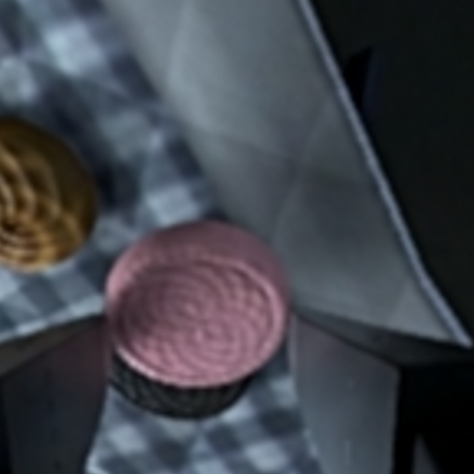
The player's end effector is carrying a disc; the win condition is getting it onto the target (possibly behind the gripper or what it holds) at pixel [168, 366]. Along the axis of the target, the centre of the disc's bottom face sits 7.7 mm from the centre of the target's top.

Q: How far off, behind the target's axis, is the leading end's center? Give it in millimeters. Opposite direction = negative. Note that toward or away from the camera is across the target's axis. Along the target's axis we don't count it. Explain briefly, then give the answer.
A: Leading end at (198, 292), target at (168, 366)
Gap along the axis ≈ 7.7 mm
Pushed straight on, it lands at (206, 271)
Its miss has a component of 101.9 px toward the viewer
Scale that way ≈ 3.12 px/mm
Offset = 101.9 / 3.12 = 32.7 mm
Final answer: -32.7
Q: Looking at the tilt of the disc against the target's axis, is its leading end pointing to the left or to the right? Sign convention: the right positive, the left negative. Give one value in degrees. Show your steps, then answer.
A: Leading end at (198, 292)
10 mm back along its center line: (199, 321)
If it were straight, that would be at (187, 320)
The difference has a component of 11.3 px to the right
At about 4.73 px/mm, that's 11.3 / 4.73 = 2.4 mm
Its tail end leans asin(2.4 / 10) = 14° that way, so its leading end points to the left
Final answer: -14
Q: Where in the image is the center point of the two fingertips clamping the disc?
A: (209, 324)
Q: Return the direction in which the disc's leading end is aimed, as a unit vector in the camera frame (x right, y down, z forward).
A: [-0.06, -0.60, 0.80]
